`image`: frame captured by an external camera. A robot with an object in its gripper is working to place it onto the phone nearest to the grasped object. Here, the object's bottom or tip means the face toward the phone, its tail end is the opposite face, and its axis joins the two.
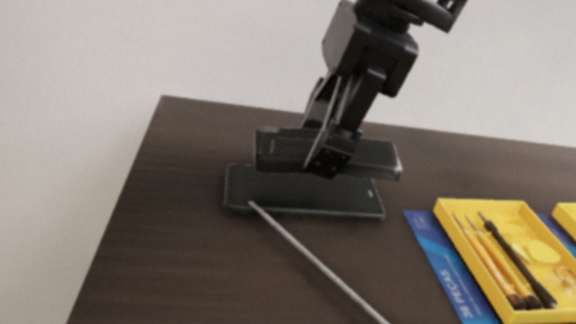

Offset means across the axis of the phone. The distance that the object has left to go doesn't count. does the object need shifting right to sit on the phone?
no
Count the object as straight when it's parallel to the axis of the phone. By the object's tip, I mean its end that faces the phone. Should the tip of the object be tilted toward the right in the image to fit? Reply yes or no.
no
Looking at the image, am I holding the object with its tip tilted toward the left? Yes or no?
No
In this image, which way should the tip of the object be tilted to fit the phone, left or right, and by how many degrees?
Left, 5 degrees
